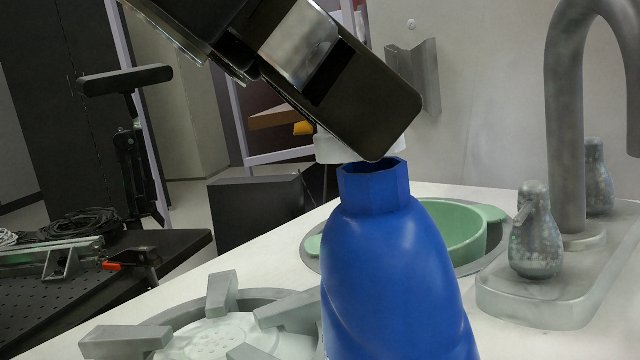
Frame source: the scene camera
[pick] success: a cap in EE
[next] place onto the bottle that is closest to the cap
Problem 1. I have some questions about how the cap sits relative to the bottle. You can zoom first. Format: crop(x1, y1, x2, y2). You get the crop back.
crop(270, 80, 440, 250)
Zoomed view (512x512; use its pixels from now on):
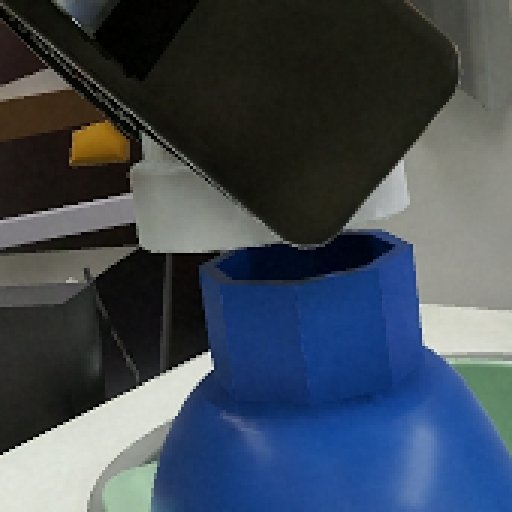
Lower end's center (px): (274, 227)
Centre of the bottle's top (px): (303, 255)
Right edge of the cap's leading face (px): (410, 205)
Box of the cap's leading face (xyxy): [140, 201, 409, 255]
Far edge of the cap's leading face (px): (273, 213)
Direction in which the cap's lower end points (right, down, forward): [0.17, 0.97, 0.15]
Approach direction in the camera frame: [0.15, 0.95, 0.26]
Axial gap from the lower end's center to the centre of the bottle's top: 3.1 mm
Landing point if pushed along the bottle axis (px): (278, 260)
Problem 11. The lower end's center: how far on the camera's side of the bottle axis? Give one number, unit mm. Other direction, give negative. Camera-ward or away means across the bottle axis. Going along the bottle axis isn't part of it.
0.4
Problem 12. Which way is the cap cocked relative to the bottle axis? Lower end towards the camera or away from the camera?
Towards
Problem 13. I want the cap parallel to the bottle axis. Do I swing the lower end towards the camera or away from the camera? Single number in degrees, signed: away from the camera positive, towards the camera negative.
6
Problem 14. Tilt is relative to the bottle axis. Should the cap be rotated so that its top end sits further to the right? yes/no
yes
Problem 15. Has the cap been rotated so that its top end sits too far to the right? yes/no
no
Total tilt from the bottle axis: 6°
